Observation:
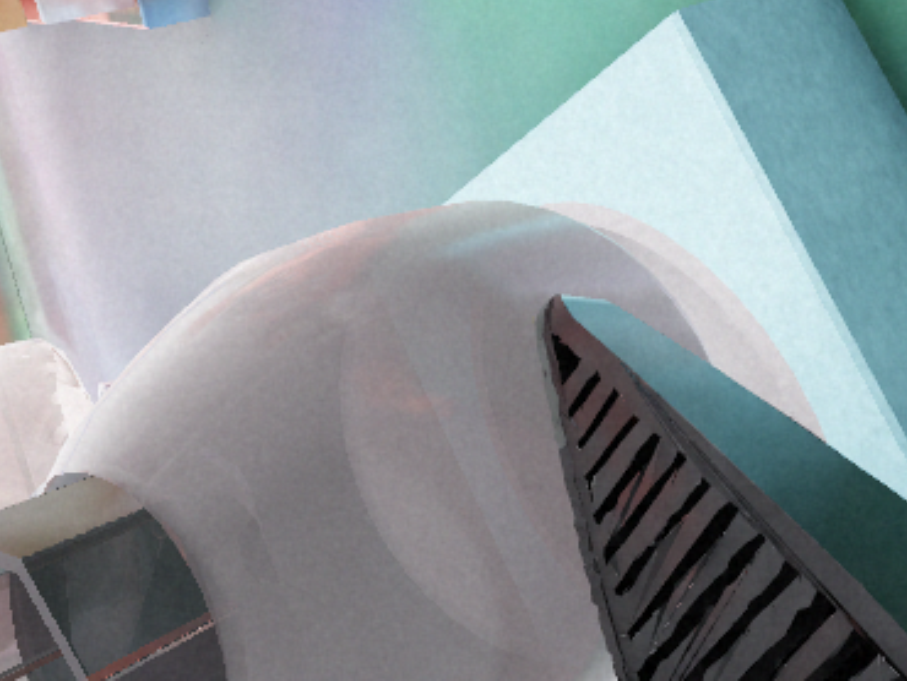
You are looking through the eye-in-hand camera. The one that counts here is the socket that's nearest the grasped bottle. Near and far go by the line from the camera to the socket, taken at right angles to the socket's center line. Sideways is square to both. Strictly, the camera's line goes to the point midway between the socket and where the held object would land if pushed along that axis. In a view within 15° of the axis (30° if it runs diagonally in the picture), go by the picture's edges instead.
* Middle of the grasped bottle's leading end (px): (517, 433)
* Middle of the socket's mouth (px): (626, 444)
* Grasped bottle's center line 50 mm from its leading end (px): (257, 568)
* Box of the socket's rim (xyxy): [481, 224, 827, 665]
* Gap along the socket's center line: 16 mm
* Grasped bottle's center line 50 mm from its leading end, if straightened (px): (190, 606)
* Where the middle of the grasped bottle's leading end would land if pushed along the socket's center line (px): (600, 389)
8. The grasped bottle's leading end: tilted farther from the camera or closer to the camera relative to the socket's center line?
Farther
